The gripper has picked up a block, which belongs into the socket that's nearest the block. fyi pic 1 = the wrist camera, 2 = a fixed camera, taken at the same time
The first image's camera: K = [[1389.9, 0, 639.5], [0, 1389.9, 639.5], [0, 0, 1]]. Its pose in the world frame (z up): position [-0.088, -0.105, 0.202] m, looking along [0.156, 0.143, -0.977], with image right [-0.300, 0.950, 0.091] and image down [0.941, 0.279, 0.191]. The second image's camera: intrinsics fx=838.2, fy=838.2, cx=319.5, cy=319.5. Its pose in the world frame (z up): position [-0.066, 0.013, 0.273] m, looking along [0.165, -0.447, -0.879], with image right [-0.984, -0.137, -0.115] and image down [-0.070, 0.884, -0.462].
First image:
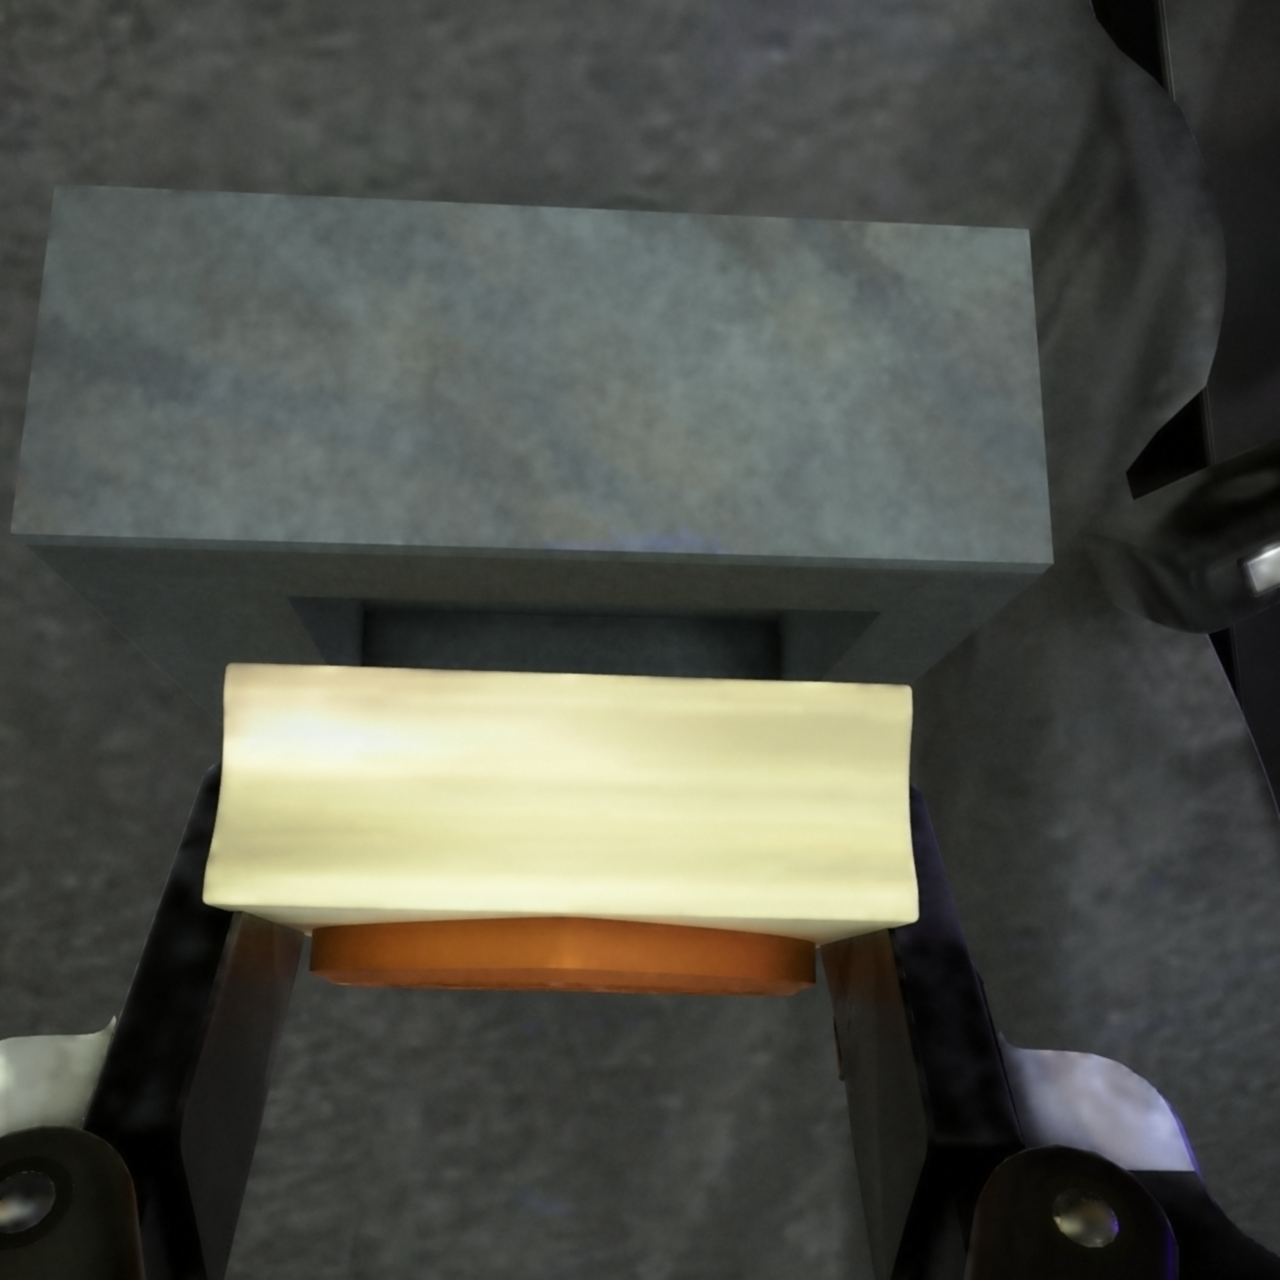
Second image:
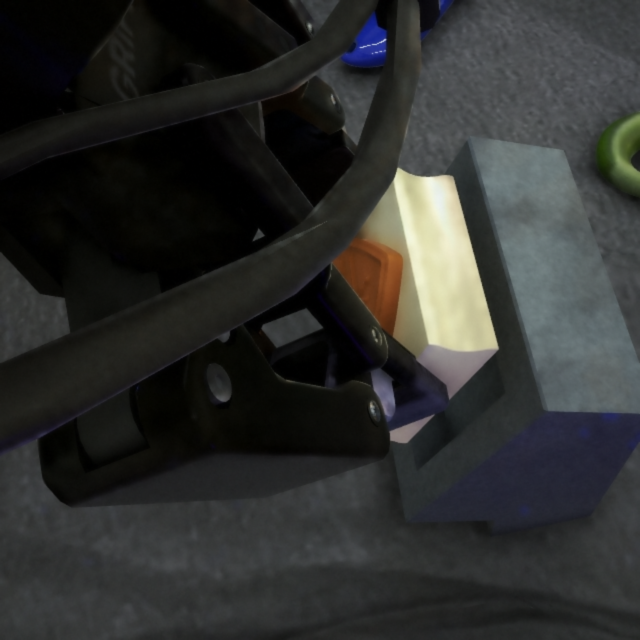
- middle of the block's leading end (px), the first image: (571, 738)
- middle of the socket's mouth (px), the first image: (579, 672)
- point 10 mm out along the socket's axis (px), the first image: (577, 766)
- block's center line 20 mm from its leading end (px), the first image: (563, 960)
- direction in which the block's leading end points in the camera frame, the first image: [0.02, -0.96, 0.26]
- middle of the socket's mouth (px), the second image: (437, 349)
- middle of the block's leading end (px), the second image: (429, 313)
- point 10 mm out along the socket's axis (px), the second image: (405, 348)
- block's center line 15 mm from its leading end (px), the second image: (377, 308)
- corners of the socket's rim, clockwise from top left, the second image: (460, 219), (505, 393), (416, 471), (387, 317)
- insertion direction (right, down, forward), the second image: [0.94, 0.06, 0.34]
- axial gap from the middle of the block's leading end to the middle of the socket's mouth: 10.2 mm
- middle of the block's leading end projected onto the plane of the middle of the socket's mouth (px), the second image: (464, 315)
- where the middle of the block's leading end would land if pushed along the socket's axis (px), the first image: (573, 630)

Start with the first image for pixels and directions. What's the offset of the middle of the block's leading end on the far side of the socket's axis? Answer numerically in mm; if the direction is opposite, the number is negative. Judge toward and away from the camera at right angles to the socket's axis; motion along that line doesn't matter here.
-16.7

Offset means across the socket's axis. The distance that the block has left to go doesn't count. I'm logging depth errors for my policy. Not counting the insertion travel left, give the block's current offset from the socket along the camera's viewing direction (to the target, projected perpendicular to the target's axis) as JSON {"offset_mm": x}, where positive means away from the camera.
{"offset_mm": -16.7}

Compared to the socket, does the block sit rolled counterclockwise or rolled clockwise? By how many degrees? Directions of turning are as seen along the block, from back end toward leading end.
counterclockwise, 1°

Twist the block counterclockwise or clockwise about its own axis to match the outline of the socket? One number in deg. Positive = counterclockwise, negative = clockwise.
-1

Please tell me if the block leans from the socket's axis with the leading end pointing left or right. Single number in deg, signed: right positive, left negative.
1

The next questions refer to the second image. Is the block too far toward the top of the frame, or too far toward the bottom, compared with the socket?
Too far toward the top

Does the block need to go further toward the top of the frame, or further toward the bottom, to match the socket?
Further toward the bottom
